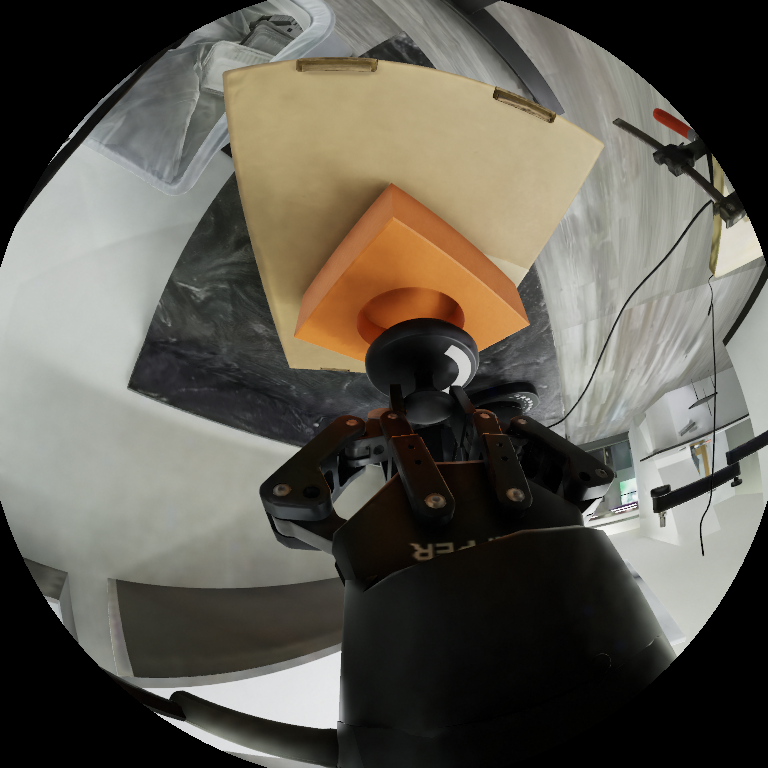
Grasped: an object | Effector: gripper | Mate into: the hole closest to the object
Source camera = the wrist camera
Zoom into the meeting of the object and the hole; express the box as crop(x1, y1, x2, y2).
crop(300, 230, 560, 490)
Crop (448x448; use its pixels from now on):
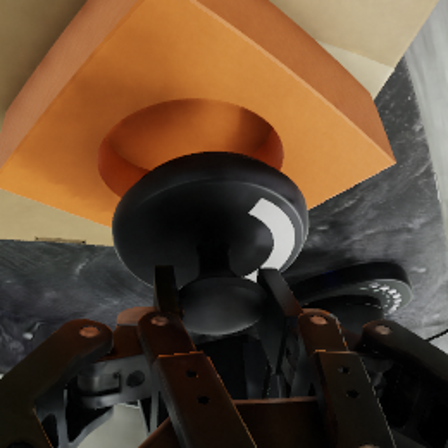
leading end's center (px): (209,216)
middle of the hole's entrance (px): (190,165)
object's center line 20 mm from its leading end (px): (213,256)
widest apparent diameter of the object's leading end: 169 px
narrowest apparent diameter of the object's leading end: 114 px
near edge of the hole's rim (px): (184,98)
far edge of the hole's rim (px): (195,214)
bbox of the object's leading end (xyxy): [123, 151, 292, 265]
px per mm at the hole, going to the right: 2.4
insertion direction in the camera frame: [0.00, -0.90, 0.44]
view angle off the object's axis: 49°
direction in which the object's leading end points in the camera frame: [0.00, -0.81, 0.59]
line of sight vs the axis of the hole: 52°
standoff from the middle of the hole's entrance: 21.8 mm
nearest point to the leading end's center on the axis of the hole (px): (193,209)
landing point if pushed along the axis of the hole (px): (205,172)
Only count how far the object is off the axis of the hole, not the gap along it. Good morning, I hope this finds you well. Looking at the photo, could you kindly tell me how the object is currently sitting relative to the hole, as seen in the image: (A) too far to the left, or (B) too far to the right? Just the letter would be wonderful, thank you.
B
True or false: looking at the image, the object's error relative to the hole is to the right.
True
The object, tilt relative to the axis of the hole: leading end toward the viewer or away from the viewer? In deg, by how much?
10° away
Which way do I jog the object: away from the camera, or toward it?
toward
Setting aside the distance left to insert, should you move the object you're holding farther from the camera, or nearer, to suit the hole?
Nearer
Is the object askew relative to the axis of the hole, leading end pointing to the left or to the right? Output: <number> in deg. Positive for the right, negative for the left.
-2
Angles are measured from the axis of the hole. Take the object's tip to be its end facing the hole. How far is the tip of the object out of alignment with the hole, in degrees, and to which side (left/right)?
2 degrees, left
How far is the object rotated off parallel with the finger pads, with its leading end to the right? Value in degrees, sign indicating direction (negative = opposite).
0
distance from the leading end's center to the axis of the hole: 7.9 mm
